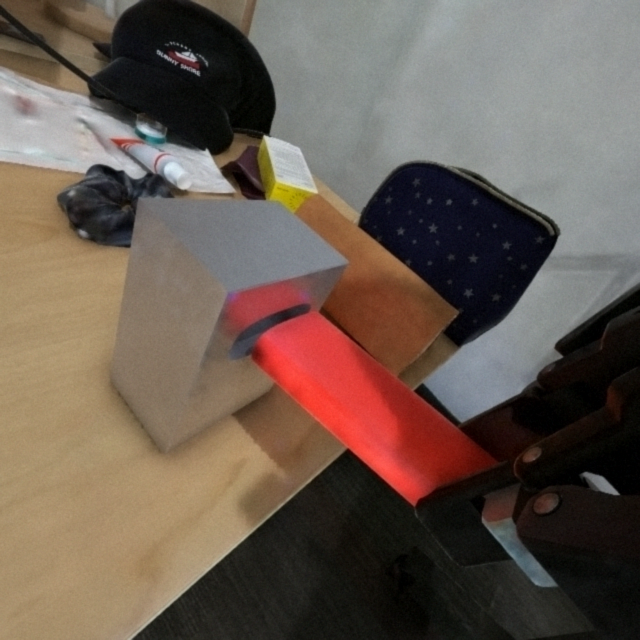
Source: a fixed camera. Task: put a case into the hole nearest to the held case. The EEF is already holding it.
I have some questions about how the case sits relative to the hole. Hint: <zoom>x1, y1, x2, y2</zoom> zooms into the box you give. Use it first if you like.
<zoom>150, 220, 500, 570</zoom>
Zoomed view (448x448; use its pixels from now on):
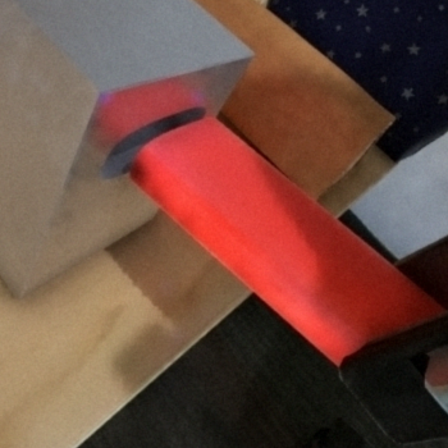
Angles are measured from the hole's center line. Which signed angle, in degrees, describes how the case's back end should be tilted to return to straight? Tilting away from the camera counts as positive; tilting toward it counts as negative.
+6°
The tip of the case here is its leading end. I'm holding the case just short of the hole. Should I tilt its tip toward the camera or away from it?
Toward the camera.
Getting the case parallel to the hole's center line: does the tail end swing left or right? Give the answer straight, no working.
left
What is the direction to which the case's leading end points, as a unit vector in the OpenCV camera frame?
[-0.73, -0.58, 0.36]
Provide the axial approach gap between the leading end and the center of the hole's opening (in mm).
4.2 mm
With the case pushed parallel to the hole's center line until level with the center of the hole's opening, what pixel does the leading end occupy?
(169, 139)
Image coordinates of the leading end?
(177, 147)
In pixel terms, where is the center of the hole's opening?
(158, 140)
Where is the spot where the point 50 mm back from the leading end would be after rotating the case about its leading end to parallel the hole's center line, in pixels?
(283, 255)
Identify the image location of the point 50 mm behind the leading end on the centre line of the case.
(291, 245)
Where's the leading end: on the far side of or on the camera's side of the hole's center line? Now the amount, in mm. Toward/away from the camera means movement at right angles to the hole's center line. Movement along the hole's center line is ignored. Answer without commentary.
far side, 6.2 mm
